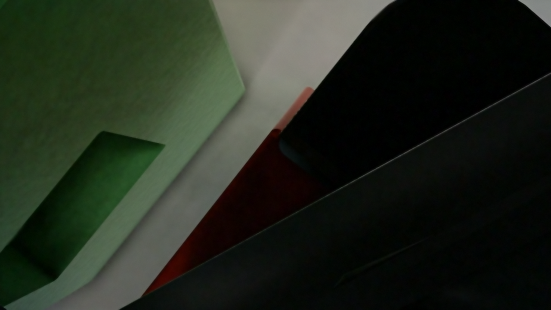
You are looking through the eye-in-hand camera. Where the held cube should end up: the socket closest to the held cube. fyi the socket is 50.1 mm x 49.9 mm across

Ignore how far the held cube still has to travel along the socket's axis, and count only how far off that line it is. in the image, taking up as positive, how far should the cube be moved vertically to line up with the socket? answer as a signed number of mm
-30.6 mm
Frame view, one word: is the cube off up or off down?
up
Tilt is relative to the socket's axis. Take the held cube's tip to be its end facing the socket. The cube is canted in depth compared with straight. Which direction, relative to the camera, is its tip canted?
Toward the camera
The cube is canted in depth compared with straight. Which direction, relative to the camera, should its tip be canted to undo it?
Away from the camera
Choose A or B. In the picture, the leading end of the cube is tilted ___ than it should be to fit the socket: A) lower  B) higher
A
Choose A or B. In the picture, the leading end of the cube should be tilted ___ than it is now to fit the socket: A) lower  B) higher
B
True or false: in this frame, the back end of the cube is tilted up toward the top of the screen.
True
